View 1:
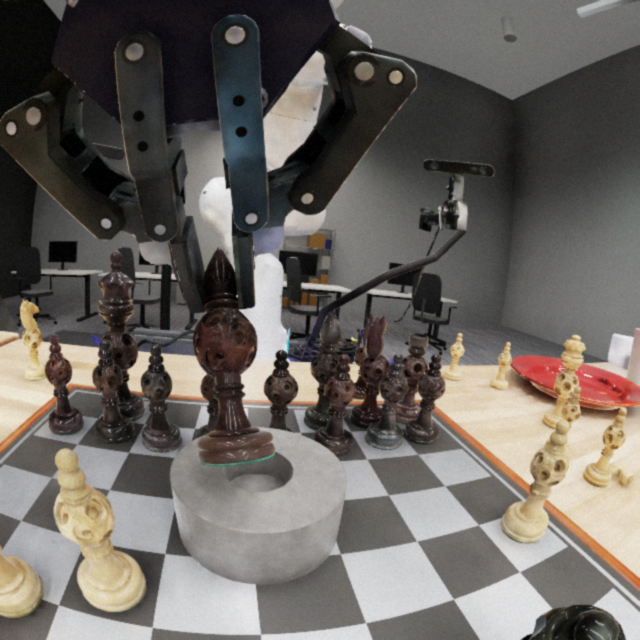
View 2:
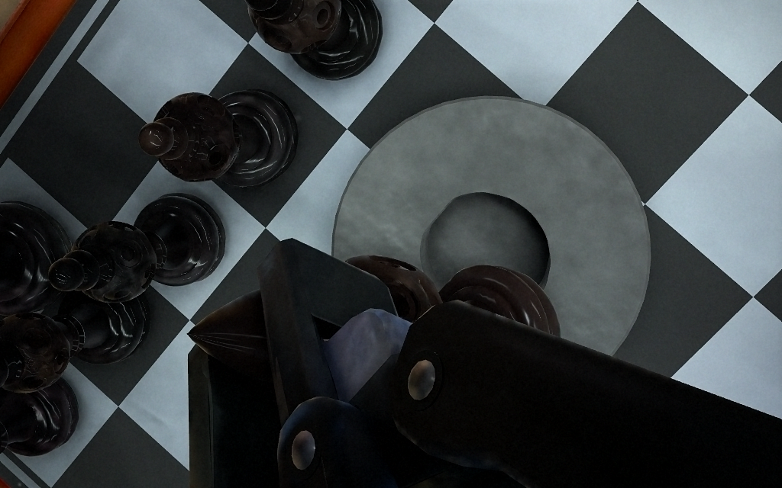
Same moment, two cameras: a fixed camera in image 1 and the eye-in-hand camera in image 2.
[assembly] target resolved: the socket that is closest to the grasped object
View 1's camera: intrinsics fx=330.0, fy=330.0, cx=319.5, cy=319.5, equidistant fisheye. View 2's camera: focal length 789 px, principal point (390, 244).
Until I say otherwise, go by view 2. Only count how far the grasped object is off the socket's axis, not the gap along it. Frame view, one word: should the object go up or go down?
up
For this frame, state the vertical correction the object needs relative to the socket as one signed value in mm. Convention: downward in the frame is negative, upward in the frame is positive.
+16.0 mm
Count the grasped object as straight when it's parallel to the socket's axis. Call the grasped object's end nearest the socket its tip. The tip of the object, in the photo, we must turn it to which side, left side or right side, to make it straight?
left
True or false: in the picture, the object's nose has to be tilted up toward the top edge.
True
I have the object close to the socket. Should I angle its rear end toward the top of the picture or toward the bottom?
Bottom
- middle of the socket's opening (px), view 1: (258, 468)
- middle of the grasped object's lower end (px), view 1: (237, 459)
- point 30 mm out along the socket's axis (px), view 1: (260, 409)
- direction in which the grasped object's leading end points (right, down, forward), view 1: [0.15, 0.95, -0.27]
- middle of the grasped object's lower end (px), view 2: (502, 334)
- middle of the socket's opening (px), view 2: (485, 256)
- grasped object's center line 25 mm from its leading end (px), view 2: (444, 334)
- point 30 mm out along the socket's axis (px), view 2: (477, 277)
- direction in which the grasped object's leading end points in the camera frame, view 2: [0.59, 0.09, 0.80]
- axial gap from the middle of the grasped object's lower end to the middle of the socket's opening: 14.4 mm
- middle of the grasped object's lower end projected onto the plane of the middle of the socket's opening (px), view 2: (504, 320)
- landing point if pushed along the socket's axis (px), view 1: (238, 487)
